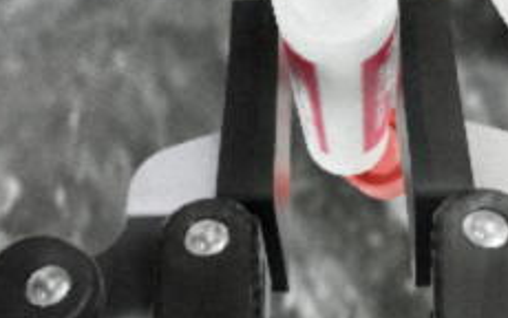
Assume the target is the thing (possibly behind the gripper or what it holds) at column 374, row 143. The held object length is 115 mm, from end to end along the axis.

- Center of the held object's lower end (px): [346, 136]
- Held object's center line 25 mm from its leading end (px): [344, 107]
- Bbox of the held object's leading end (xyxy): [306, 97, 387, 176]
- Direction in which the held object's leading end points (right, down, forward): [0.10, 0.29, 0.95]
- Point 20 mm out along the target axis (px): [365, 126]

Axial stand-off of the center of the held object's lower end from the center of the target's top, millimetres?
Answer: Hard to tell when looking along the axis: about 0 to 20 mm. A side view would settle it.
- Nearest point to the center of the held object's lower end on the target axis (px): [374, 142]
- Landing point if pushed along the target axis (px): [347, 137]
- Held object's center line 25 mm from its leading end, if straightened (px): [331, 113]

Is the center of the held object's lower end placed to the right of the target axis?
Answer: No

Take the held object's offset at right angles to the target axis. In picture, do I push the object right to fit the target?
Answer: Yes

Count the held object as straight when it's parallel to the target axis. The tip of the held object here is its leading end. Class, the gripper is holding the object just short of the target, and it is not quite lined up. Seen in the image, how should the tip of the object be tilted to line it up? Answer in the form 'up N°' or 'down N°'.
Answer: up 2.7°

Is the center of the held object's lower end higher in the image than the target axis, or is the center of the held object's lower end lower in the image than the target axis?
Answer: Higher

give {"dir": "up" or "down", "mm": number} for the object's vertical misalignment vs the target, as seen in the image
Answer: {"dir": "up", "mm": 1.5}
